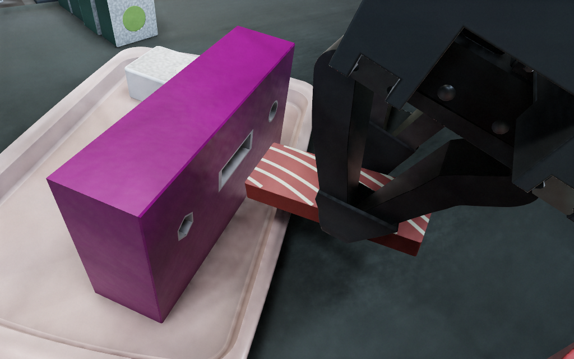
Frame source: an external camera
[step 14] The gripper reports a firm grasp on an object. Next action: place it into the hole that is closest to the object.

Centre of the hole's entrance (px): (236, 159)
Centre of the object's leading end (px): (260, 168)
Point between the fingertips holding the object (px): (342, 201)
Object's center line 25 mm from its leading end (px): (312, 185)
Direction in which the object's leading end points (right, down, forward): [-0.90, -0.29, 0.33]
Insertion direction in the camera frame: [-0.92, -0.34, 0.17]
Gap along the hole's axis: 11 mm
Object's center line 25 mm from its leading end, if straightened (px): (313, 188)
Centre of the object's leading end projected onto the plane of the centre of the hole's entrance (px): (236, 160)
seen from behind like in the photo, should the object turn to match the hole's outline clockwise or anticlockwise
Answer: clockwise
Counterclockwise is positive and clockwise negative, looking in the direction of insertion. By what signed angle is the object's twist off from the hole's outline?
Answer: +5°
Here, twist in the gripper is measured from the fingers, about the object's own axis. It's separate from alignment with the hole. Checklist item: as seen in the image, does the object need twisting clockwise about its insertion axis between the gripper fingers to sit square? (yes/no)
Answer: Yes
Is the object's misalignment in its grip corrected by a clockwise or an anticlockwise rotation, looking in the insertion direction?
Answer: Clockwise
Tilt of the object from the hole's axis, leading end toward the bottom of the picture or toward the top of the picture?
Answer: Down
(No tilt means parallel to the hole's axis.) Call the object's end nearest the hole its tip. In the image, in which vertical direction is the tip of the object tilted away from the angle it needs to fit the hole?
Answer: Down
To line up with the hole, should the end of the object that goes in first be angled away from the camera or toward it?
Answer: toward
